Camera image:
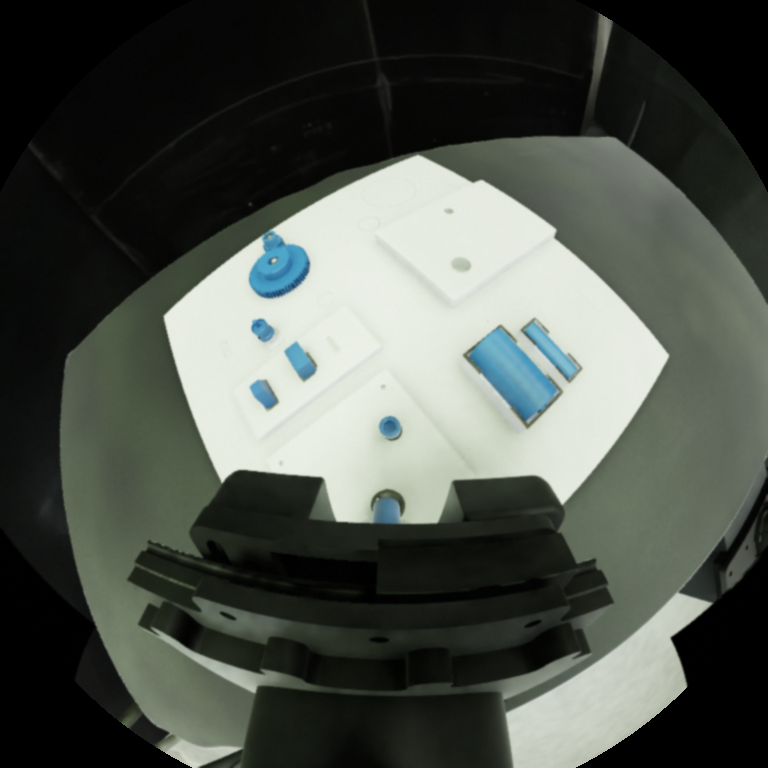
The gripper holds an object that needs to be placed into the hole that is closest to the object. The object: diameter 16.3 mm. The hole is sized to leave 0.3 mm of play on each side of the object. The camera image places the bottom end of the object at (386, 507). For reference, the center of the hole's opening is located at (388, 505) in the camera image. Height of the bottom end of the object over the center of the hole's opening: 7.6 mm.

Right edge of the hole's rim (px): (401, 505)
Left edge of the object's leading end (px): (373, 508)
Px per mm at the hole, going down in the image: 1.5
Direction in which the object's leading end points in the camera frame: [0.02, -0.16, 0.99]
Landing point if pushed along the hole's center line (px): (387, 506)

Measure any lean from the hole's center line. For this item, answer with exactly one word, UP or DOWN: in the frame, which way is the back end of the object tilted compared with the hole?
DOWN

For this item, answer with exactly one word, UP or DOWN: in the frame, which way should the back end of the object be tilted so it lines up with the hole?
UP
